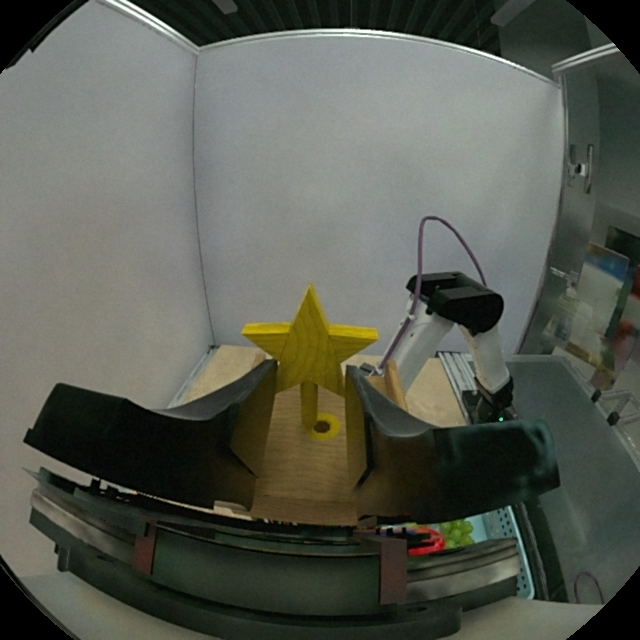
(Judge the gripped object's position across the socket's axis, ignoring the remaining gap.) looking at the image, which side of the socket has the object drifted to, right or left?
left

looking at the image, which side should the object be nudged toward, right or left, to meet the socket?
right
